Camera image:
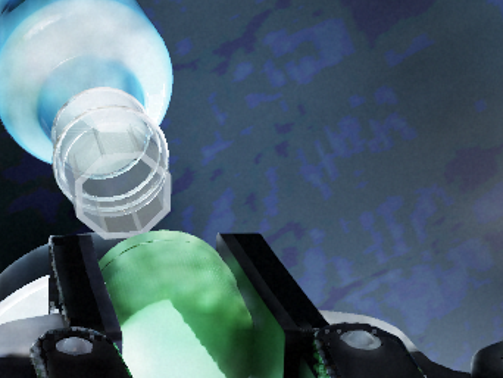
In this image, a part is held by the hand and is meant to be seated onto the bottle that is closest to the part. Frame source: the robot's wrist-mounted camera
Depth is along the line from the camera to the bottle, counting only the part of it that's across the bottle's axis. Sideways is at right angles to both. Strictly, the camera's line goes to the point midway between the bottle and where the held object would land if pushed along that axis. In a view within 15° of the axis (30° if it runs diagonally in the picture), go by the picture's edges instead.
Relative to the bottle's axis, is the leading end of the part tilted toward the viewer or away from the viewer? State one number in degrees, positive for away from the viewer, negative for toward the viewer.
-1

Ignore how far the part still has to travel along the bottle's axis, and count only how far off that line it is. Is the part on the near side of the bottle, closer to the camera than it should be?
No

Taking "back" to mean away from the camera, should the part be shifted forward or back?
forward
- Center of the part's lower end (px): (157, 291)
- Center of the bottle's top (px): (123, 196)
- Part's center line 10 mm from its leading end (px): (169, 325)
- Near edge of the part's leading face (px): (136, 233)
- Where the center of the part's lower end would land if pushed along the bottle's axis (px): (128, 211)
